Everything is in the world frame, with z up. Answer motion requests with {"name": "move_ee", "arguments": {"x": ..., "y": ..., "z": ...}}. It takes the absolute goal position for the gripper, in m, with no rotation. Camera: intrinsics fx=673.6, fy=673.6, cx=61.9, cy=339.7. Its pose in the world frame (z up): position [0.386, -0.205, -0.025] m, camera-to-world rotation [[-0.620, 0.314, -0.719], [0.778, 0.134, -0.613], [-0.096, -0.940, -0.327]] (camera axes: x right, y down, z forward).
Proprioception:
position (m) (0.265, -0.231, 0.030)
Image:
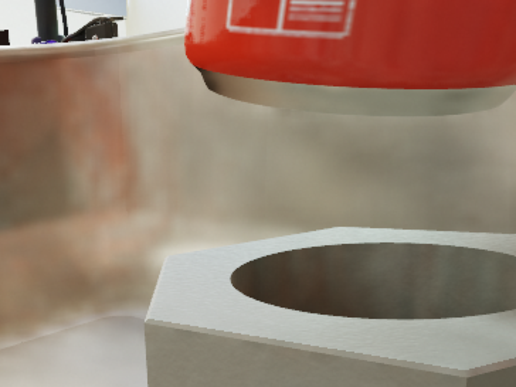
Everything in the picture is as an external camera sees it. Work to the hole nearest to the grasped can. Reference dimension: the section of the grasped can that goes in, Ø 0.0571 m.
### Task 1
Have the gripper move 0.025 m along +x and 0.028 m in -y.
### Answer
{"name": "move_ee", "arguments": {"x": 0.290, "y": -0.259, "z": 0.030}}
